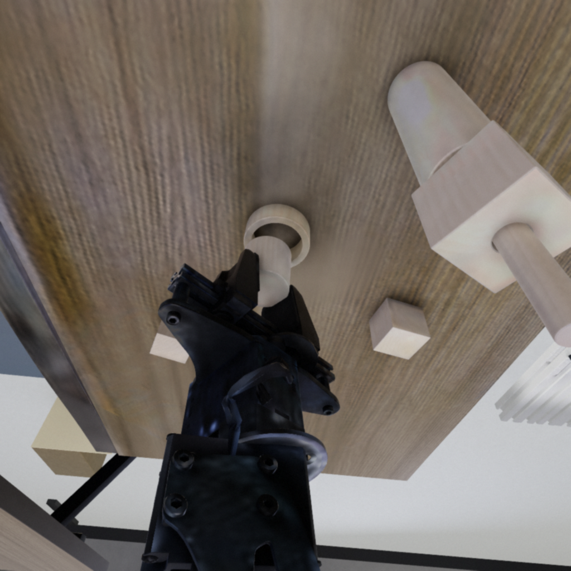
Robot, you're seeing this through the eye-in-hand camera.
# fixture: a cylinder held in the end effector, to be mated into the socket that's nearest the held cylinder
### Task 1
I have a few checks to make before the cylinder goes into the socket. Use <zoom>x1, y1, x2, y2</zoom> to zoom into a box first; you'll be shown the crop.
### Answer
<zoom>220, 200, 330, 310</zoom>
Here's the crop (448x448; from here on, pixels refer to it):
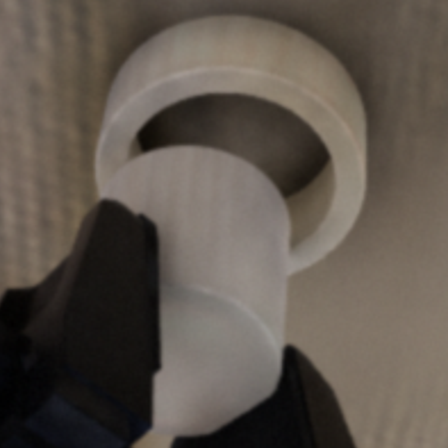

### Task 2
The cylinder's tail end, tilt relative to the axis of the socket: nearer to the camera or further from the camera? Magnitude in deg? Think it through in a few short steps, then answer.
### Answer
If it were straight, the cylinder would be seen about 40° from end-on
It's seen about 39° from end-on
Its tail end leans 40 - 39 = 1° nearer to the camera, so its leading end points further from the camera
Final answer: Nearer, 1 deg

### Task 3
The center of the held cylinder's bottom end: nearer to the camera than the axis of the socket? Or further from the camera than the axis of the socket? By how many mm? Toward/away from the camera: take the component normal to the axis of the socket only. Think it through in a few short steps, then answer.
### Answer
Leading end at (193, 224), socket at (229, 183)
Gap along the axis ≈ 8.5 mm
Pushed straight in, it lands at (198, 189)
Its miss has a component of 10.1 px further from the camera
Scale that way ≈ 5.12 px/mm
Offset = 10.1 / 5.12 = 2.0 mm
Final answer: Further, 2.0 mm

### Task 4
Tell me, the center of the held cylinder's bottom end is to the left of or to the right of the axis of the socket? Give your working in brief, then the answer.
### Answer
Leading end at (193, 224), socket at (229, 183)
Gap along the axis ≈ 8.5 mm
Pushed straight in, it lands at (198, 189)
Its miss has a component of 30.6 px to the left
Scale that way ≈ 6.48 px/mm
Offset = 30.6 / 6.48 = 4.7 mm
Final answer: Left
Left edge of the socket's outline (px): (123, 169)
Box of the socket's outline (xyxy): [123, 94, 336, 264]
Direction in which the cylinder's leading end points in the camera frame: [0.05, -0.68, 0.73]
